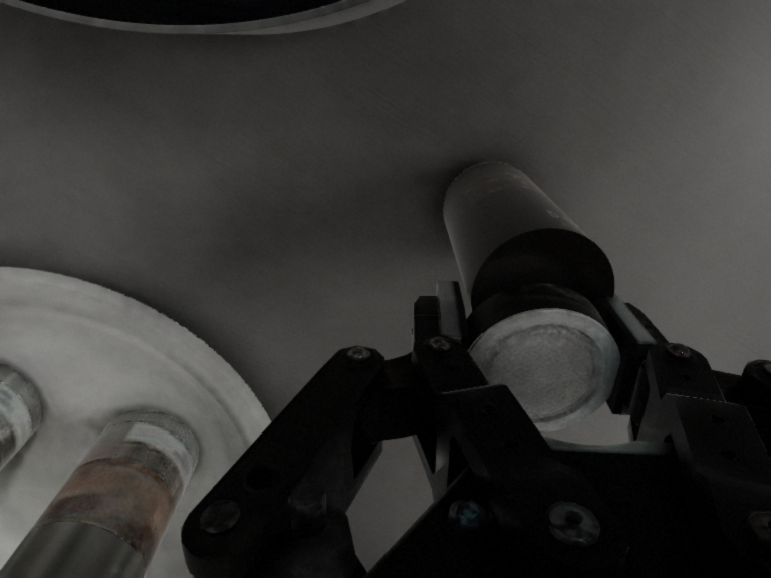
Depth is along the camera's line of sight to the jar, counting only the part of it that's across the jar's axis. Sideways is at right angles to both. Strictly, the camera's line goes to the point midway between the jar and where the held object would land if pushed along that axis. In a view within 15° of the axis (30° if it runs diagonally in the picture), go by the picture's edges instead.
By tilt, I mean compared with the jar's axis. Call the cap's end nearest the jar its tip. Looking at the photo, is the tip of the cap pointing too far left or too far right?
It's pointing too far right.
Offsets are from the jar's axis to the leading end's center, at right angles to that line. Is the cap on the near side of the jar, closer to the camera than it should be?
No
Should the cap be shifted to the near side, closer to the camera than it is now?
Yes
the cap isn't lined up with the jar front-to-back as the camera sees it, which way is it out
back, away from the camera
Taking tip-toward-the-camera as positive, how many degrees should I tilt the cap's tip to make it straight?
-4 degrees
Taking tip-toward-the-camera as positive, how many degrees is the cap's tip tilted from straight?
4 degrees
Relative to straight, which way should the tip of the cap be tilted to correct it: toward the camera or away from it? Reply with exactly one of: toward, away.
away
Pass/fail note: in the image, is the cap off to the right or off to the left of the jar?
Off to the left
